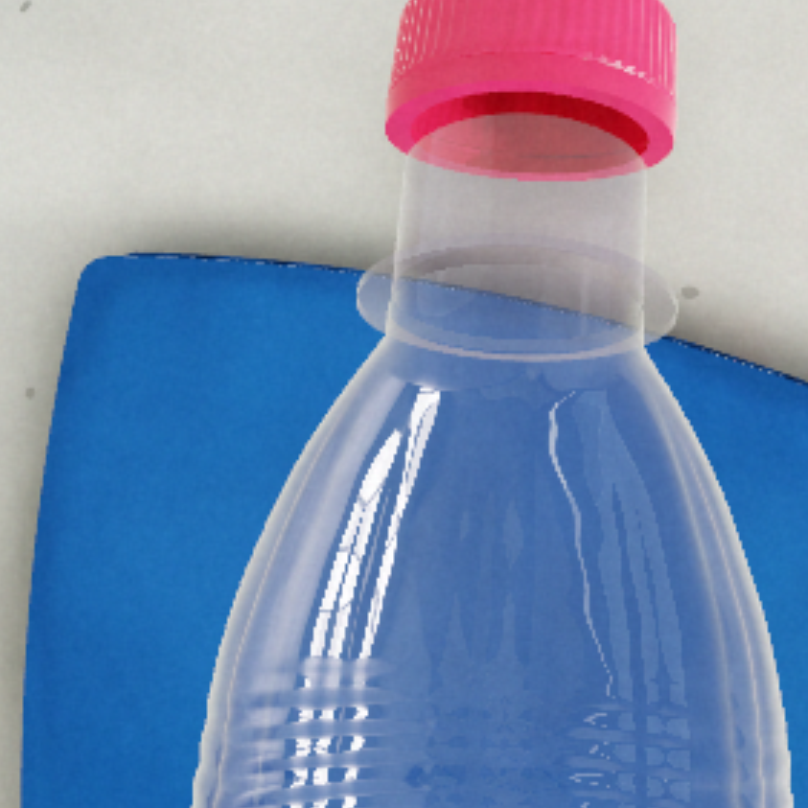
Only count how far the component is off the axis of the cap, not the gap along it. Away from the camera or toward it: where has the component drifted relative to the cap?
Toward it
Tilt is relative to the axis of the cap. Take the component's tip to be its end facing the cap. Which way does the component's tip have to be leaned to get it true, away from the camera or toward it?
Toward
